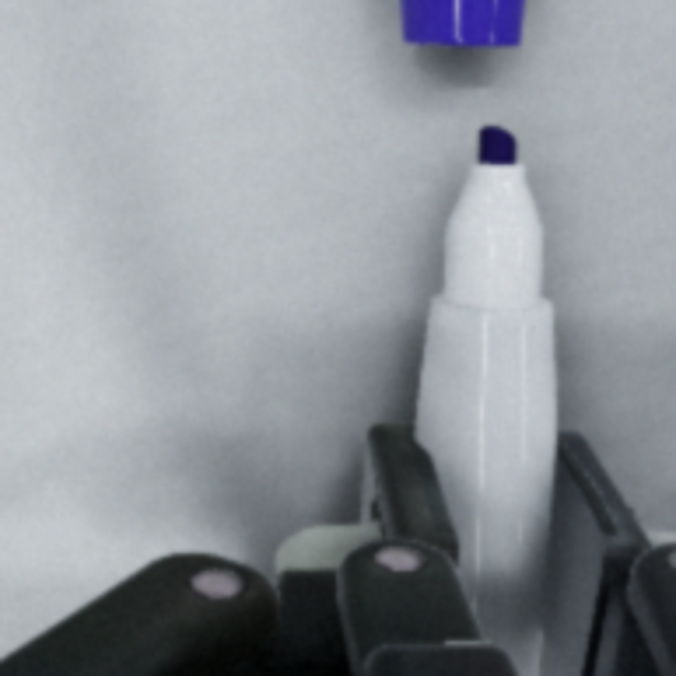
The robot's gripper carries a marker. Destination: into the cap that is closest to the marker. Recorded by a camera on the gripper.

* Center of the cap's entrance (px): (461, 45)
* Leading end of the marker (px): (494, 125)
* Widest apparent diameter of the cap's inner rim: 102 px
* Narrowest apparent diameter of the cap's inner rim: 2 px
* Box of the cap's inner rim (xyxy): [410, 44, 512, 46]
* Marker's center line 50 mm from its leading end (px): (477, 517)
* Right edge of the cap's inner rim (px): (512, 46)
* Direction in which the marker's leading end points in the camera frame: [0.02, -0.99, -0.14]
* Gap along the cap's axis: 9.7 mm
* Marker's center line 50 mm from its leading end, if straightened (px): (479, 516)
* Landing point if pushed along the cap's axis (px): (496, 46)
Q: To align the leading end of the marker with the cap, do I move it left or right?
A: Left
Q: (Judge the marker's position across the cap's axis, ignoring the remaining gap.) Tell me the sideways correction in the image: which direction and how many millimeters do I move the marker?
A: Left, 4.3 mm
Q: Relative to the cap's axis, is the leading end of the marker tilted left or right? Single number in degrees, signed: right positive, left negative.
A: 0
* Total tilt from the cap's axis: 1°
